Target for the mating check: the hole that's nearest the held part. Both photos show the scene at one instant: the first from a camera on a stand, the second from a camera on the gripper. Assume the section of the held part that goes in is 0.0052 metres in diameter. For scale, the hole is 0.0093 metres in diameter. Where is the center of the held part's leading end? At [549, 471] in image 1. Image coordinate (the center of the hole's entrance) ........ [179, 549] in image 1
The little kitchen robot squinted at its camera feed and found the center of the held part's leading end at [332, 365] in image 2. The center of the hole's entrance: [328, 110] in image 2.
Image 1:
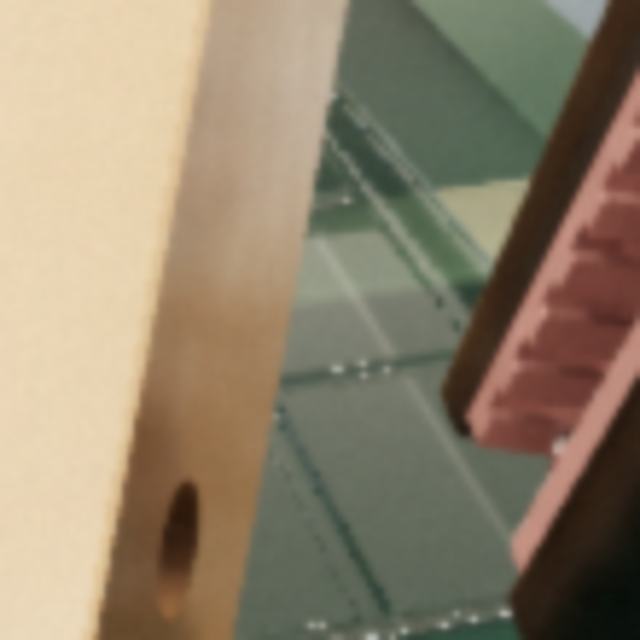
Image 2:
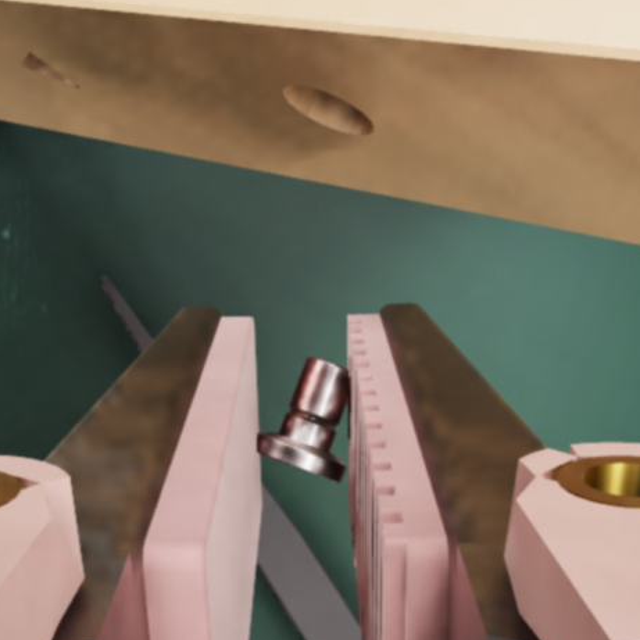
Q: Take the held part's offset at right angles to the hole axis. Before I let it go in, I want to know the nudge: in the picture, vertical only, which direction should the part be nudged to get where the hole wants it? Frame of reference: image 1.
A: Down

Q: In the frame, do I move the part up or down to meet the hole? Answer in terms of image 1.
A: down

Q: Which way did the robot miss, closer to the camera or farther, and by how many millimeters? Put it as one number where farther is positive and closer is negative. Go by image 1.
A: +4.6 mm

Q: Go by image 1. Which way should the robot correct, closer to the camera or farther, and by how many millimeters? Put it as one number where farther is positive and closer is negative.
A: -4.6 mm
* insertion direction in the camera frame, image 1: [-0.96, -0.17, 0.24]
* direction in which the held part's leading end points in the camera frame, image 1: [-0.96, -0.17, 0.21]
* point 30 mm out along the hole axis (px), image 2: [216, 405]
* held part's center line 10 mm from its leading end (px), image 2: [296, 463]
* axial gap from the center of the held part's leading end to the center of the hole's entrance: 22.5 mm
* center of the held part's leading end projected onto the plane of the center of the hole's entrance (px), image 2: [420, 138]
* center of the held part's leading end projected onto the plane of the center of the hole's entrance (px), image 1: [214, 426]
